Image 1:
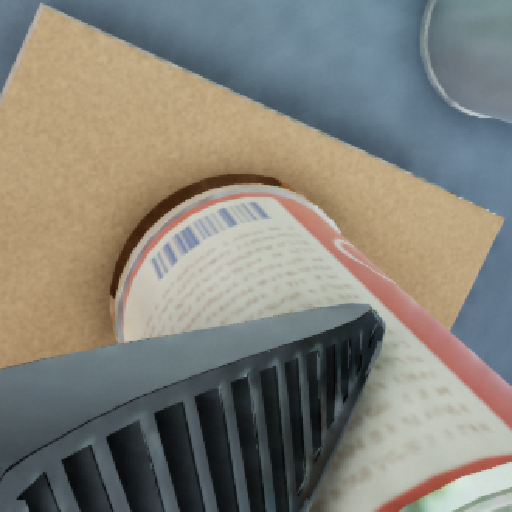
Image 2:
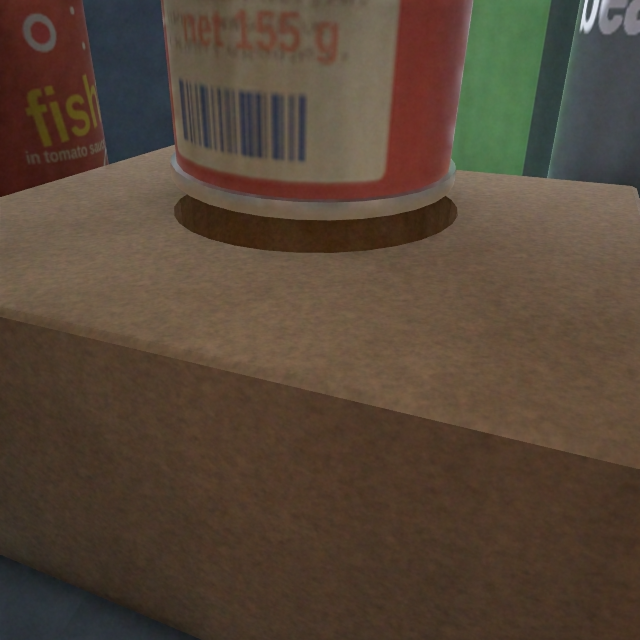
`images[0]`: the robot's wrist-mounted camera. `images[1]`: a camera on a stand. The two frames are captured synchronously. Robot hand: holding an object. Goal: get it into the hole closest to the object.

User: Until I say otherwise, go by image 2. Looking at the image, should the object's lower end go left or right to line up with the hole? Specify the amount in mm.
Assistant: Right, 0.5 mm
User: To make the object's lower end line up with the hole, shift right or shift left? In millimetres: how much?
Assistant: Right, 0.5 mm
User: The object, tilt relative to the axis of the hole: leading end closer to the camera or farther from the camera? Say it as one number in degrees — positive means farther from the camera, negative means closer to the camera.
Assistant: +3.1
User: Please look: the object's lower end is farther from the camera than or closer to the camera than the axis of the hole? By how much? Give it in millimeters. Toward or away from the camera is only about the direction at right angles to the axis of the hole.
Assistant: Farther, 0.6 mm
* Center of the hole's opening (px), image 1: (232, 291)
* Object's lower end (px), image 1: (238, 299)
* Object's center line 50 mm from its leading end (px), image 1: (336, 455)
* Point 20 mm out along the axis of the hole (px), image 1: (260, 332)
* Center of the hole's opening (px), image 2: (315, 203)
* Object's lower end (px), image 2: (313, 171)
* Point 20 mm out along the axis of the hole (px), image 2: (316, 89)
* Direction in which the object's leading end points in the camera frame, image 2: [-0.03, 0.86, 0.51]
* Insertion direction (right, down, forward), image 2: [-0.01, 0.89, 0.46]
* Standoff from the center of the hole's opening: 5.8 mm
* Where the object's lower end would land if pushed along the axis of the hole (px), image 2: (313, 202)
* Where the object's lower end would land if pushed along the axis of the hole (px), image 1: (230, 288)
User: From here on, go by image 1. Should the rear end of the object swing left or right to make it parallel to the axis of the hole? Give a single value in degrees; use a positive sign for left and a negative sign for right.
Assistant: +1.1
